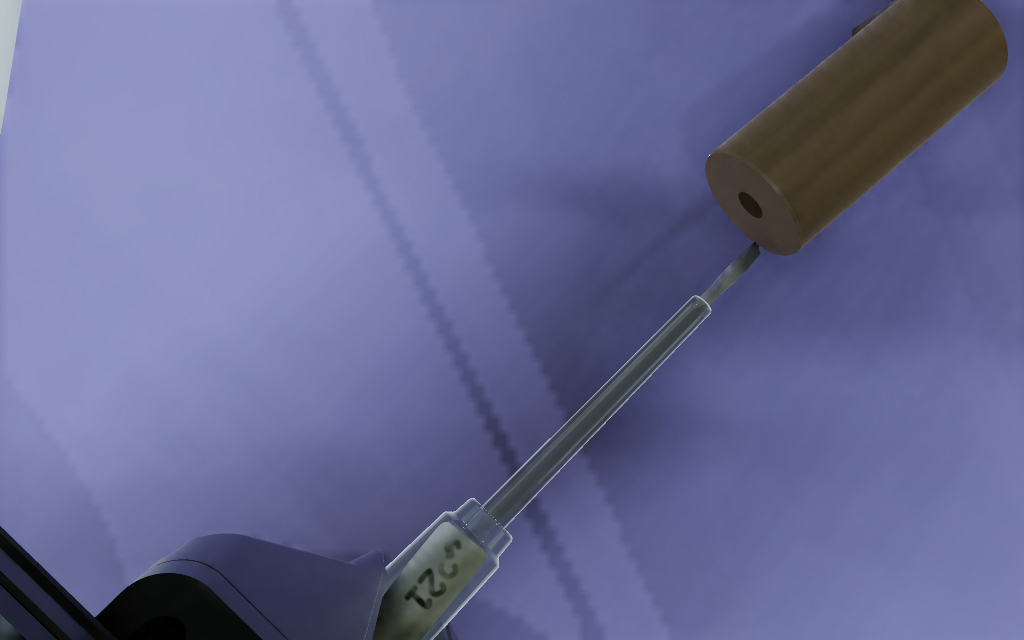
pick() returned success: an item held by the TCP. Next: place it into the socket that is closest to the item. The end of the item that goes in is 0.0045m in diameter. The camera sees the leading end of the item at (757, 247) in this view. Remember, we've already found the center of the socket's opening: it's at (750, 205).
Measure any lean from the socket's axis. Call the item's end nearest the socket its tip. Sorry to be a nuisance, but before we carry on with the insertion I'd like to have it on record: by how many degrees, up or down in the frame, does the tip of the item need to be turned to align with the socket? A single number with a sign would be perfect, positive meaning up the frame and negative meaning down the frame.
-5°
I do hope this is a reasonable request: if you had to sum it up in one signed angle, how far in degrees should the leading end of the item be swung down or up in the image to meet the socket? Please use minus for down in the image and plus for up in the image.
-5°
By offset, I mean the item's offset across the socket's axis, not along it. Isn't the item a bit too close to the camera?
No
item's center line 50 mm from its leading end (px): (560, 448)
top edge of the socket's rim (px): (739, 192)
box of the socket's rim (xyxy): [738, 192, 762, 218]
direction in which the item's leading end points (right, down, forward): [0.71, -0.69, 0.16]
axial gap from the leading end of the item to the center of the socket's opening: 2.7 mm
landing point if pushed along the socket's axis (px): (768, 238)
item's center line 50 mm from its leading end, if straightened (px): (542, 429)
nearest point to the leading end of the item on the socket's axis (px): (739, 214)
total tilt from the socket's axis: 5°
